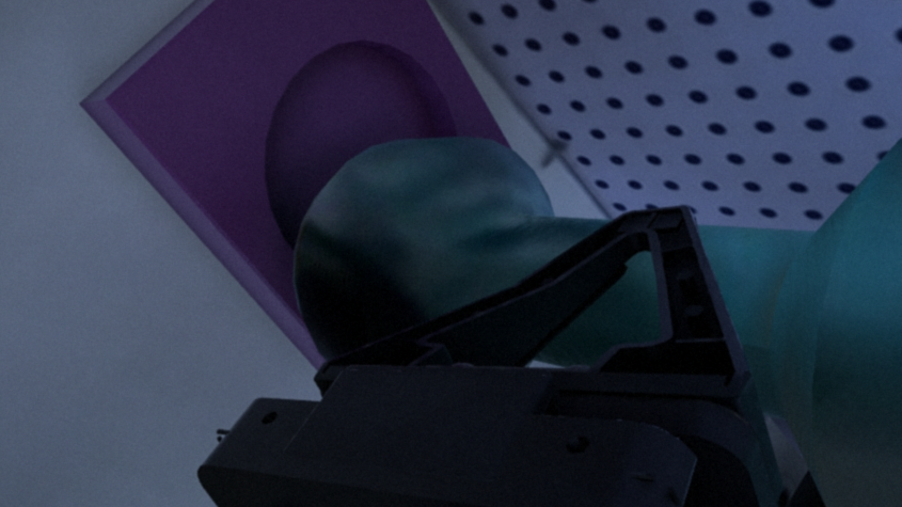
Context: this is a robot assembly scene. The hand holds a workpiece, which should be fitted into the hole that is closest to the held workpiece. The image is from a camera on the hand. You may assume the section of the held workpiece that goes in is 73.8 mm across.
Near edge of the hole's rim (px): (264, 150)

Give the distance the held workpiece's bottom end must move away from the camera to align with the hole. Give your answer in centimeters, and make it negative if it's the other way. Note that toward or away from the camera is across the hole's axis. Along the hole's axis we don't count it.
0.17

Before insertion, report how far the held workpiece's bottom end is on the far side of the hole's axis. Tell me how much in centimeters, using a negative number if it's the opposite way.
-0.17
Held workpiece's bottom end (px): (379, 264)

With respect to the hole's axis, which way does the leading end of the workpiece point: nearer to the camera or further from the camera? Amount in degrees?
Nearer, 1°
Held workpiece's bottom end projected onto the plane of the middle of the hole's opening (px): (356, 260)
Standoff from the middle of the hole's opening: 1.21 cm
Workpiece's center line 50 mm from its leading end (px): (498, 281)
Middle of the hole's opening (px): (370, 165)
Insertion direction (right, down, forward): [-0.59, -0.12, 0.80]
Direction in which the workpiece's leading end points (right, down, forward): [-0.60, -0.11, 0.79]
